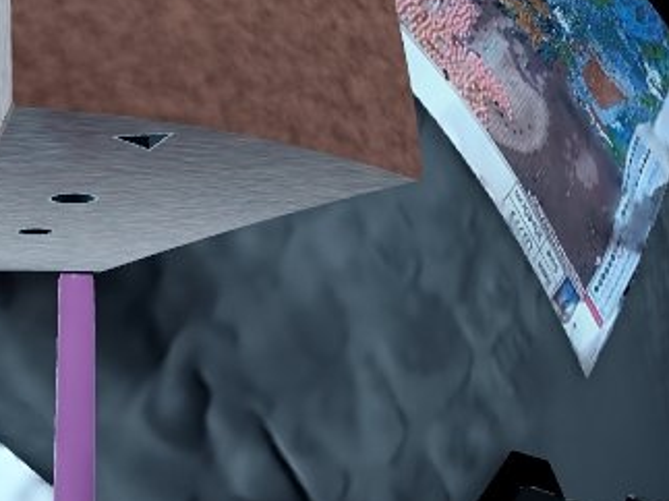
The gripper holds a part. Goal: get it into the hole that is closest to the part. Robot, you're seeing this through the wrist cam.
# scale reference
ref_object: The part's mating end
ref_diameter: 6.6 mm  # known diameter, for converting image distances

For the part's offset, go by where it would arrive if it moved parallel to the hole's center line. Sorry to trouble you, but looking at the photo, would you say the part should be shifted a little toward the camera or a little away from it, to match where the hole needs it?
away
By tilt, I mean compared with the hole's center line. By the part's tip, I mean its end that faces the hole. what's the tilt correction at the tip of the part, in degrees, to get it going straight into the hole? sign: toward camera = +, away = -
-6°
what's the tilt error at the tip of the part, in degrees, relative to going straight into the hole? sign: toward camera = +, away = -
+6°
